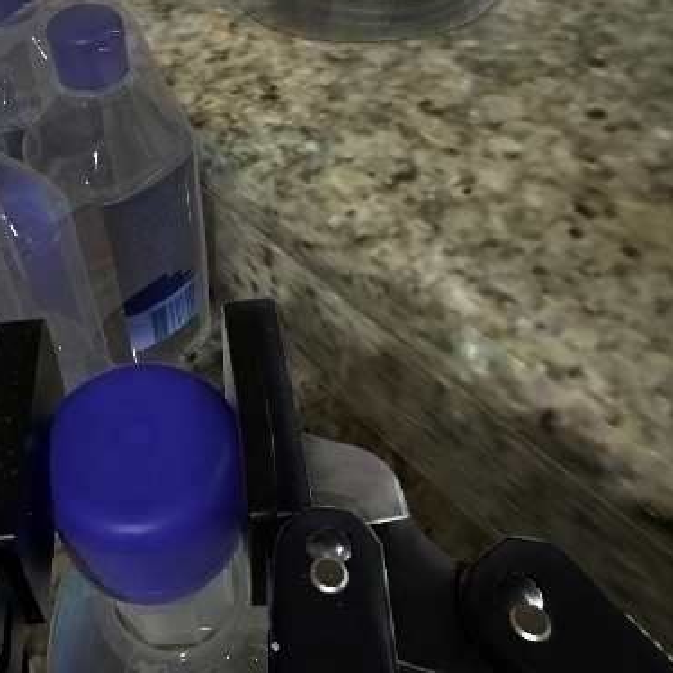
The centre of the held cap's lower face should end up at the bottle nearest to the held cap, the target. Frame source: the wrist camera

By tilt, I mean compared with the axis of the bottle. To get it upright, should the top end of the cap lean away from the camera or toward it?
toward

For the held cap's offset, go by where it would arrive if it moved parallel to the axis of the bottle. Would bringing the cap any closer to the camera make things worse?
Yes
